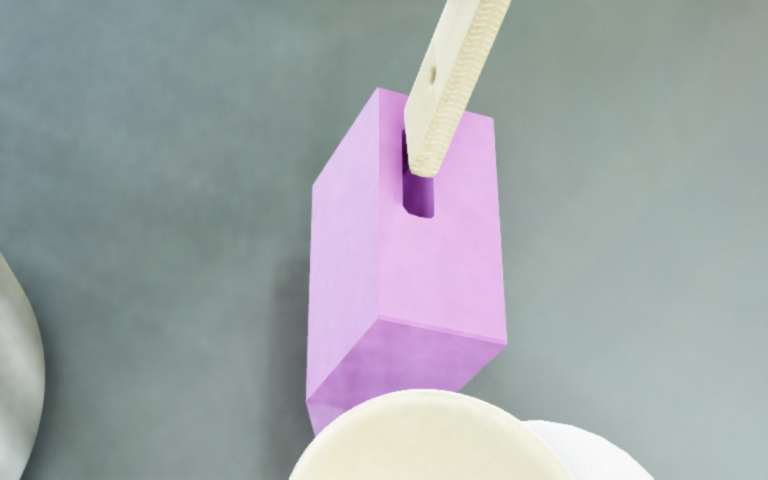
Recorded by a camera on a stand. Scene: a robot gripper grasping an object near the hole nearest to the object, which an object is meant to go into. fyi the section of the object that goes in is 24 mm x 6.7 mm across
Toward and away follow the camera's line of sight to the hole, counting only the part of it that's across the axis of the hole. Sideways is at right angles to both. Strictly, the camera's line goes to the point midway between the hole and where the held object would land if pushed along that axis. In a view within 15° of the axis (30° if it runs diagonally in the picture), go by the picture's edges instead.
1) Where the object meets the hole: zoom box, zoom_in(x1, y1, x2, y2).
zoom_in(290, 10, 600, 320)
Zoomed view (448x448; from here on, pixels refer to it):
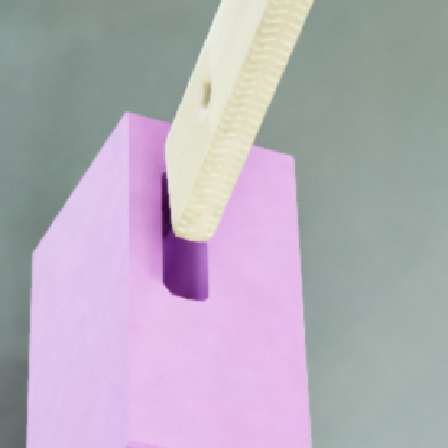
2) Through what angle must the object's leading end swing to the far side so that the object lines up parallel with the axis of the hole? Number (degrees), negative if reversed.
7
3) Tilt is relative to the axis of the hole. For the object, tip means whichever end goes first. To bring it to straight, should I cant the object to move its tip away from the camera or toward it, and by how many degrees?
Tip away from the camera, 7°
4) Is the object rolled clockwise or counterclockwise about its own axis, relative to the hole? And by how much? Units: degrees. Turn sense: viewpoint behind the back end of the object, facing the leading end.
clockwise, 1°
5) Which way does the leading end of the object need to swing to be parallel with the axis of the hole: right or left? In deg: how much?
left, 10°
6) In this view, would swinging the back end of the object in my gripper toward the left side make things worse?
Yes
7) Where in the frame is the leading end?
(184, 198)
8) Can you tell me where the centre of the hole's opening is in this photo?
(184, 234)
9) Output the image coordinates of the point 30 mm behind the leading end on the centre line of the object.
(248, 53)
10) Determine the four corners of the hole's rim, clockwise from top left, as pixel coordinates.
(161, 166), (205, 178), (208, 304), (163, 293)
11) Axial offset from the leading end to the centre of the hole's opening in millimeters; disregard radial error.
8.5 mm
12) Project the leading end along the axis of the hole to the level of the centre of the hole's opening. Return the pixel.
(162, 226)
